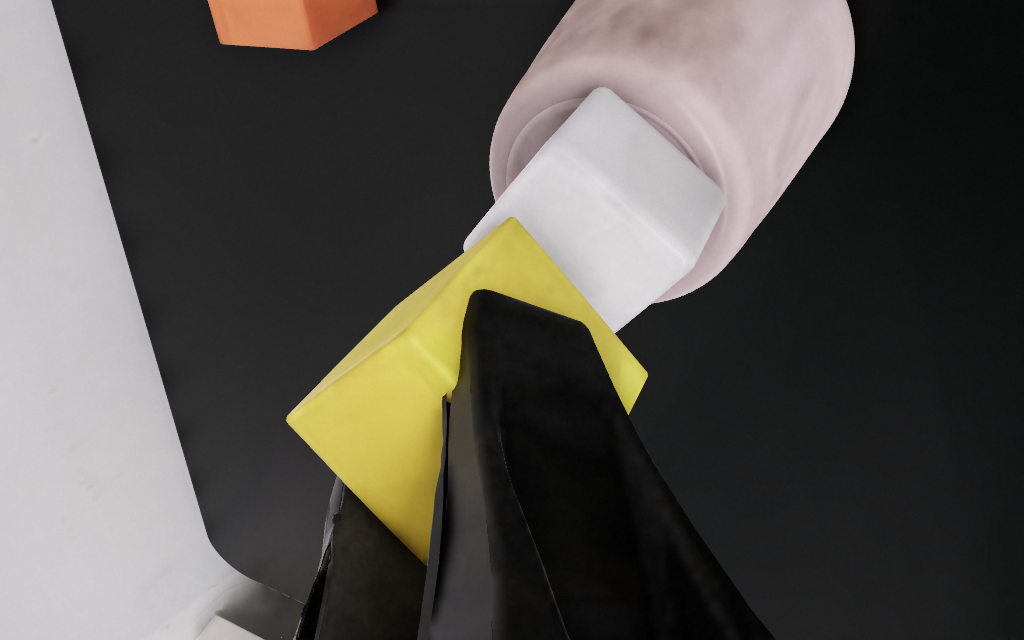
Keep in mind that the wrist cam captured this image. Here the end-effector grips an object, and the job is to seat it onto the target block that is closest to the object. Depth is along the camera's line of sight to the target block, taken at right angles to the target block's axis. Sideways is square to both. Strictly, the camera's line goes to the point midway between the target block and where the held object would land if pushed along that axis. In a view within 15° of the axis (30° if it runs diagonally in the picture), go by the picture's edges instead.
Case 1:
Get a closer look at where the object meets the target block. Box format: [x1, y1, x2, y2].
[290, 0, 810, 520]
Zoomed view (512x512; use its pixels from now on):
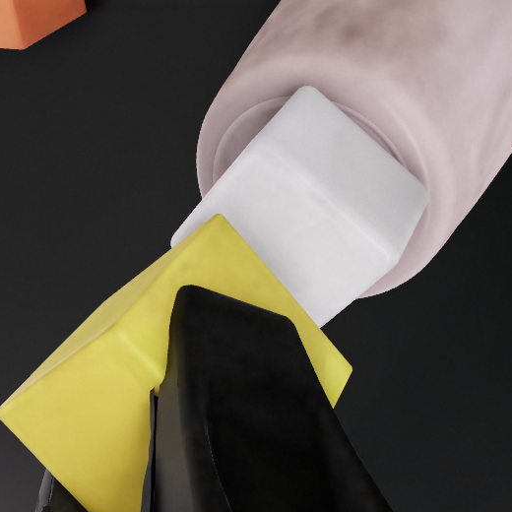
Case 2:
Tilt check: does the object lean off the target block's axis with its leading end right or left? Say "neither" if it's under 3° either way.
neither
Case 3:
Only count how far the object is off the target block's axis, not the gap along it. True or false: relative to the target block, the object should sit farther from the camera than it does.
False
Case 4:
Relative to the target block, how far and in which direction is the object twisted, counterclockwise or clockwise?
It's twisted 9.1° clockwise.
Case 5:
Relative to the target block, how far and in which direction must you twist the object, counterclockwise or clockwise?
Twist it 9.1° counterclockwise.
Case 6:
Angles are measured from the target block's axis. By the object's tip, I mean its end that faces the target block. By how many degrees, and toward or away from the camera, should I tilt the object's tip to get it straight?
1.9 degrees, toward the camera.
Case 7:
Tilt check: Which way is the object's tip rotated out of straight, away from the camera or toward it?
The tip is rotated 1.9° away from the camera.
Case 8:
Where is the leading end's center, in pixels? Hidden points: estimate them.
[224, 332]
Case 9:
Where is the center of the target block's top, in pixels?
[273, 256]
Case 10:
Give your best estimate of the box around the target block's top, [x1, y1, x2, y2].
[164, 139, 397, 356]
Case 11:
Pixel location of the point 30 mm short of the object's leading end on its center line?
[142, 443]
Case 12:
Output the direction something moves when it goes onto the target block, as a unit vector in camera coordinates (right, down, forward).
[0.41, -0.57, 0.72]
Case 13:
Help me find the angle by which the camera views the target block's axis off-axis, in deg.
39.0°
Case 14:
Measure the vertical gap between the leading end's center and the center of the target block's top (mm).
14.4 mm
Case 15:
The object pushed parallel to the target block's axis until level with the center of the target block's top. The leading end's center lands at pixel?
[255, 288]
